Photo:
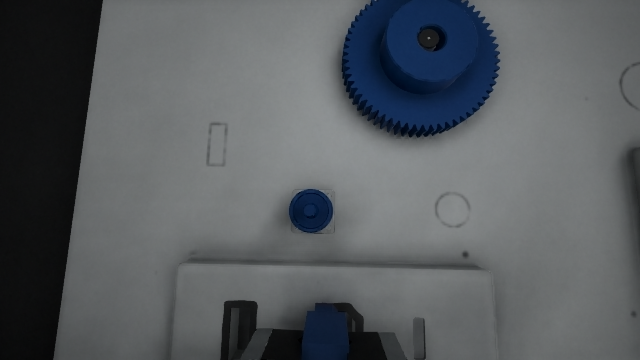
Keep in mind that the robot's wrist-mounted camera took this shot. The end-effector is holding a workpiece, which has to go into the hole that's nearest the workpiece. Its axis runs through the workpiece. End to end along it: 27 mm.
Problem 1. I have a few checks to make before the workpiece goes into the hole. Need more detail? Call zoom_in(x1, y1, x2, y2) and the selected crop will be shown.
zoom_in(270, 230, 400, 360)
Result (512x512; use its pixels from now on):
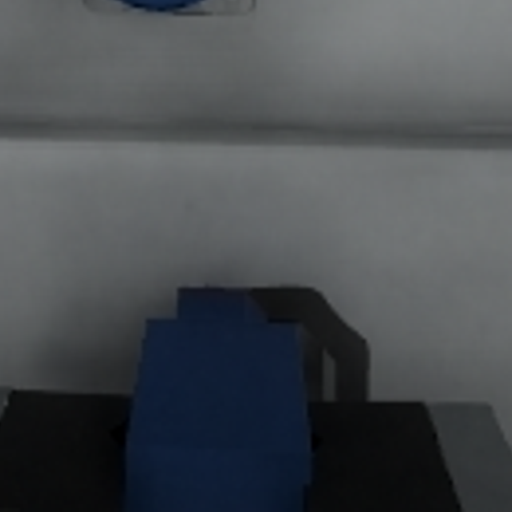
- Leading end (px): [220, 381]
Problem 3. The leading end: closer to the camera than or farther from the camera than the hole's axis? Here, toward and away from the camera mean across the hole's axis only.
Closer
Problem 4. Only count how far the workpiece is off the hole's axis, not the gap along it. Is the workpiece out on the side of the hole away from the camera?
No
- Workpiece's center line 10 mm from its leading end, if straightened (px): [220, 435]
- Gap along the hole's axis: 1 mm
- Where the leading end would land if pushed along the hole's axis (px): [220, 376]
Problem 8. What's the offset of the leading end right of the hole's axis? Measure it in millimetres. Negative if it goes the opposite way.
-5
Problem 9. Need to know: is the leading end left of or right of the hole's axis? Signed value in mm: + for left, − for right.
+5
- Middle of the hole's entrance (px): [281, 427]
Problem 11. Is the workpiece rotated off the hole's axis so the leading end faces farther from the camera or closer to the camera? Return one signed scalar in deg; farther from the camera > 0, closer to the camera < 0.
-7
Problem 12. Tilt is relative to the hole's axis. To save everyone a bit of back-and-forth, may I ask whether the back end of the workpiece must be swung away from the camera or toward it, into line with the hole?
Toward
